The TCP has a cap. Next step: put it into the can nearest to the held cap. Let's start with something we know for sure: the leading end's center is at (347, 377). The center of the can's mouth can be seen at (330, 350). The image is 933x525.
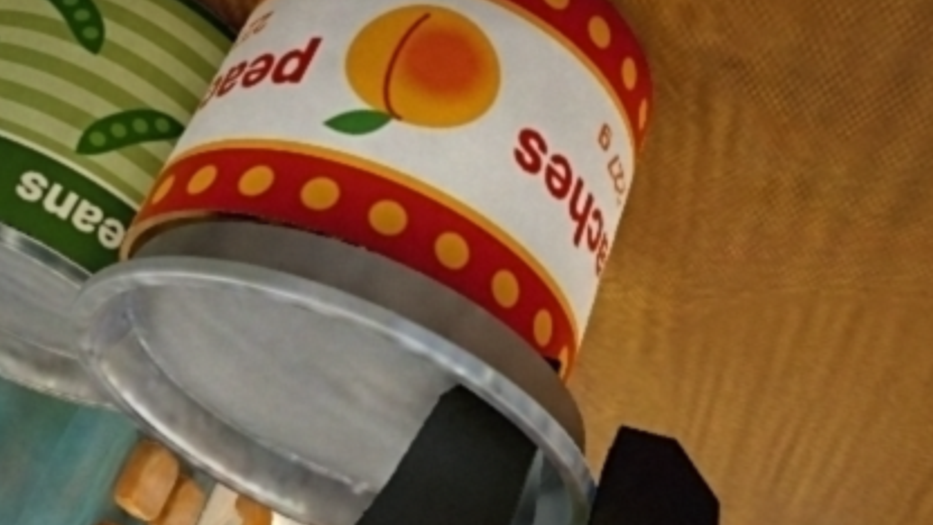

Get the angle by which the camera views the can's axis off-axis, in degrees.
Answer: 68
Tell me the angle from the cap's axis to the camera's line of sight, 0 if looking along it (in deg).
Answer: 65
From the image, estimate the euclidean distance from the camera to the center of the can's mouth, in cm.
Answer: 15.3 cm
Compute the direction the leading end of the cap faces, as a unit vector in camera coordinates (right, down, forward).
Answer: [0.36, -0.79, 0.49]
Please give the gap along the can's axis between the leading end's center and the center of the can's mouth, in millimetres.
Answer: 9.2
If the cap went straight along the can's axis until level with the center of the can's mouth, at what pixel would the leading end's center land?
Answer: (373, 315)
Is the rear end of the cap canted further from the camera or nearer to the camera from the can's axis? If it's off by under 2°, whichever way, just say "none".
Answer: Nearer
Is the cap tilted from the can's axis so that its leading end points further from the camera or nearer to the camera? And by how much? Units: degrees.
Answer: 3° further
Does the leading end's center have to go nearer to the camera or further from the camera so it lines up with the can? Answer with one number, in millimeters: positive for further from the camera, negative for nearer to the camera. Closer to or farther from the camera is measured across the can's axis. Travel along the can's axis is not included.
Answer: 16.4
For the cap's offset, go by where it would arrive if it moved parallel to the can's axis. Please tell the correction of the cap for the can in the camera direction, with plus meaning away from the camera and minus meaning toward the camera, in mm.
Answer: +16.4 mm
